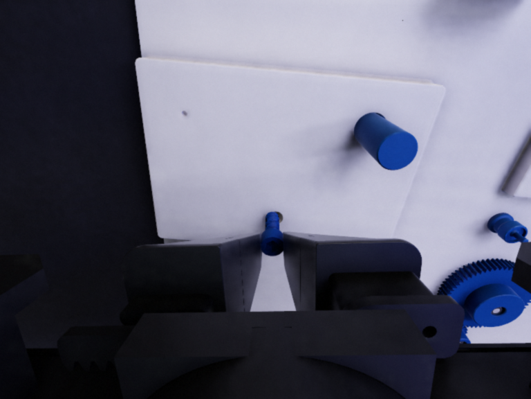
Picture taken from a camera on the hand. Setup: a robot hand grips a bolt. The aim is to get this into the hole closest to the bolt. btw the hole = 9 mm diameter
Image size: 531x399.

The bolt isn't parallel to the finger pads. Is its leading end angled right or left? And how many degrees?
0°
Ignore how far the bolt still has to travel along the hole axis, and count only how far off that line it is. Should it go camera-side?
No.
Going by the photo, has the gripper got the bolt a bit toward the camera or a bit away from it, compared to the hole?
A bit toward the camera, 2.1 mm.
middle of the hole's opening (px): (275, 218)
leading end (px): (272, 217)
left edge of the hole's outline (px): (268, 217)
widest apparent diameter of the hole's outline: 15 px
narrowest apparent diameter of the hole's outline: 12 px
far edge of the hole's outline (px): (275, 224)
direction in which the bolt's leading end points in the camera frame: [0.02, -0.47, 0.88]
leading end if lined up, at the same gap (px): (275, 220)
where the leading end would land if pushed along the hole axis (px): (272, 215)
